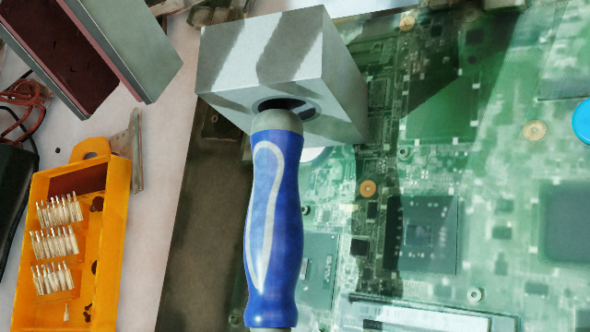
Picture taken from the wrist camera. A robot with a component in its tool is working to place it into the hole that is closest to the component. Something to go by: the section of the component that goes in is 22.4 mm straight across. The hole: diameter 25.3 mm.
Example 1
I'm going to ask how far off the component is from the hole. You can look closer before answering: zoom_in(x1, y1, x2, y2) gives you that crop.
zoom_in(120, 62, 390, 332)
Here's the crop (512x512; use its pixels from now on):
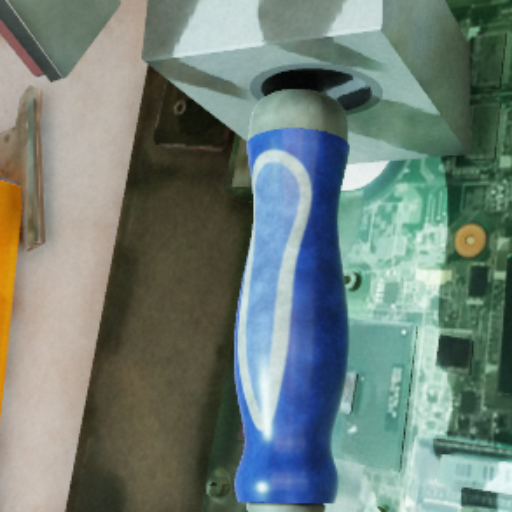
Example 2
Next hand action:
Shift the component 3.7 mm right and 1.5 mm to the near side. Then slide it straight in.
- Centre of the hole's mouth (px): (316, 91)
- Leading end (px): (300, 97)
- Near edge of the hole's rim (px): (318, 68)
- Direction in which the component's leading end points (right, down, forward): [0.02, -0.95, 0.30]
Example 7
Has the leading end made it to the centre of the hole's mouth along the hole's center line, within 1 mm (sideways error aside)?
Yes
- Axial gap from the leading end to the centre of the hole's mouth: 0.9 mm
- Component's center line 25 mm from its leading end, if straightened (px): (294, 201)
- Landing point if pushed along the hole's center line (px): (300, 93)
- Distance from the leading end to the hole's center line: 4.0 mm
